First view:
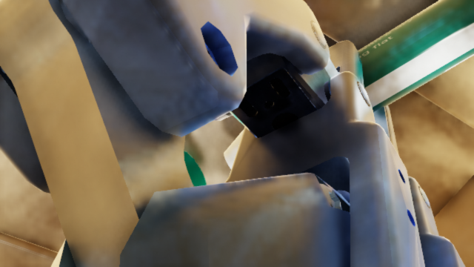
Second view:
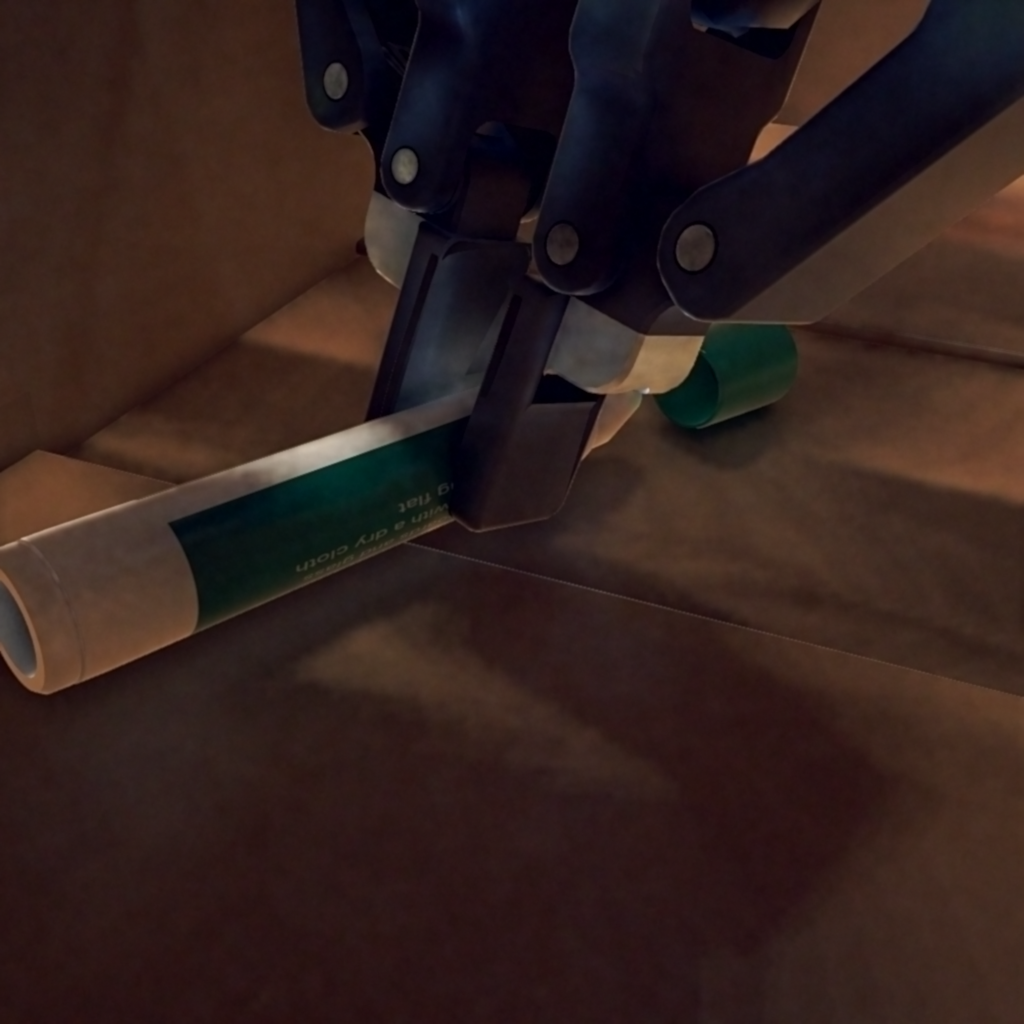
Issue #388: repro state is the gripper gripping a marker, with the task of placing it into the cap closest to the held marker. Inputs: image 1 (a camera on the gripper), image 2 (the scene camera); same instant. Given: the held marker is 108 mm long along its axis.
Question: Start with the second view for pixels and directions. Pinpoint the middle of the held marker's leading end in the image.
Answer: (624, 390)
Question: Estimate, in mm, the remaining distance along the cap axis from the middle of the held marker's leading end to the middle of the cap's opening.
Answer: 11 mm
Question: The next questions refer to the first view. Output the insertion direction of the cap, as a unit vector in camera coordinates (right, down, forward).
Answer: [-0.82, 0.52, 0.22]
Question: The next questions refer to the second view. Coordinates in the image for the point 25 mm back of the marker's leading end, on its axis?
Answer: (525, 428)
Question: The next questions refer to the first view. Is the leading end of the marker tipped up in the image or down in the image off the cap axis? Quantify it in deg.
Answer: 1° up
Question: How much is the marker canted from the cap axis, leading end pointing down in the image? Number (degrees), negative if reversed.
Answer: -1
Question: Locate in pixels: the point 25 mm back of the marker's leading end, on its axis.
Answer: (299, 121)
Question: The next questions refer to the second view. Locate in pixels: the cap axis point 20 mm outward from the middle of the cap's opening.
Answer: (614, 416)
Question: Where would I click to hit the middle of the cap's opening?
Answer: (684, 386)
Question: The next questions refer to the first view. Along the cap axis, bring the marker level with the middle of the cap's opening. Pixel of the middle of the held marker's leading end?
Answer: (201, 181)
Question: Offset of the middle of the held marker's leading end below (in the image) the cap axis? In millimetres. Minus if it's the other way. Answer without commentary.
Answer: 5
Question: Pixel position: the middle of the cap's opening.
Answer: (192, 170)
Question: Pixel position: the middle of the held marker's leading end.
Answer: (231, 163)
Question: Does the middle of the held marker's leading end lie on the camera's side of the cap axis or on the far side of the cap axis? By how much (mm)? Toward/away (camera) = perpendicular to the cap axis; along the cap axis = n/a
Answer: 2 mm to the far side
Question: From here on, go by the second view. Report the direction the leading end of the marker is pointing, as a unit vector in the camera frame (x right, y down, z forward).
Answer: [0.70, -0.32, 0.64]
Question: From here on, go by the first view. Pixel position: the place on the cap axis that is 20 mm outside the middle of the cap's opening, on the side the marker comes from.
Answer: (245, 136)
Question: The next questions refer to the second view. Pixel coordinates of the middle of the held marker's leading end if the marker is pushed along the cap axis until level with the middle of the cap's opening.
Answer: (663, 374)
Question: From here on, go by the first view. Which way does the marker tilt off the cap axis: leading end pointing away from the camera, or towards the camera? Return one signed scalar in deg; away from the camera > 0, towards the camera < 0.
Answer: 0
